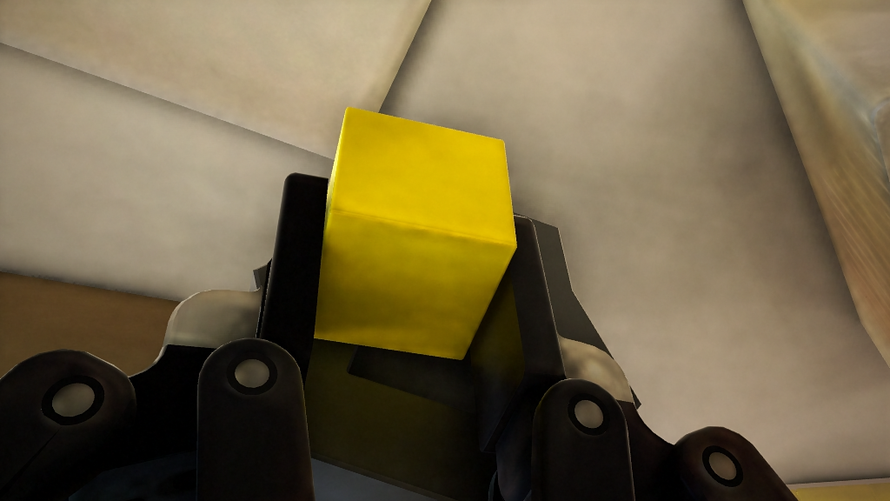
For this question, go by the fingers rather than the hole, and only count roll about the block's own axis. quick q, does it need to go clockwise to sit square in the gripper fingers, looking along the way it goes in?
no
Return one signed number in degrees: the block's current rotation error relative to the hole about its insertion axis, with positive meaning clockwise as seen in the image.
-12
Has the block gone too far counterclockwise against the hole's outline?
Yes
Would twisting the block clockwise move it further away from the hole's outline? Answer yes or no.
No
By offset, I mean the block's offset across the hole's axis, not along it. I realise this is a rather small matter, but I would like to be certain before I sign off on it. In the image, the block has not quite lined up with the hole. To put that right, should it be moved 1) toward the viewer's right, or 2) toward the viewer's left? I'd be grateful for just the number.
1
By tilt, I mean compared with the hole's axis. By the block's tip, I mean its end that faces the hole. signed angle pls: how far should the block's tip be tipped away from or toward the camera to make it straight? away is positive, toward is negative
-2°
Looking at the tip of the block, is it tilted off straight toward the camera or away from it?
Away
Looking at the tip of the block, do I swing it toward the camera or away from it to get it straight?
Toward
